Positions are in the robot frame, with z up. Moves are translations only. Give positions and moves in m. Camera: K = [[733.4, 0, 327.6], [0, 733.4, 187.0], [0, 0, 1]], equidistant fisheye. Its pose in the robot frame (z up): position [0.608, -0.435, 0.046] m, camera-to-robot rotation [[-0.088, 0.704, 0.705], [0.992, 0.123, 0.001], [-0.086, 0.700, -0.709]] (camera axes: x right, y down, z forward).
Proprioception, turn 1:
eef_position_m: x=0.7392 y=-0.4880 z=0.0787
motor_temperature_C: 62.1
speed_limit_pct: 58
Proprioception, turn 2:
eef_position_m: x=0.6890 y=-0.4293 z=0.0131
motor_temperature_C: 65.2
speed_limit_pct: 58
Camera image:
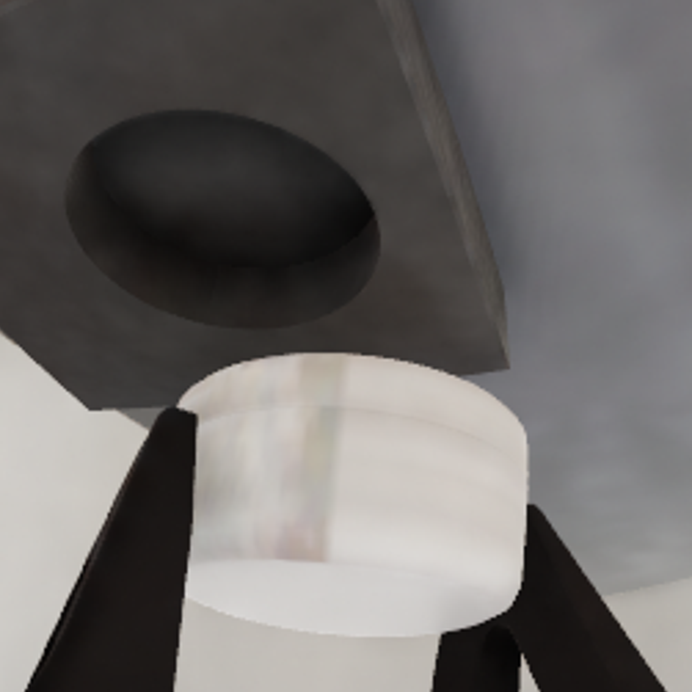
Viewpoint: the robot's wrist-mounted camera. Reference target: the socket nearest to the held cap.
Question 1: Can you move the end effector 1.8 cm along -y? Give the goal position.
x=0.6890 y=-0.4473 z=0.0131
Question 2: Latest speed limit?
58%
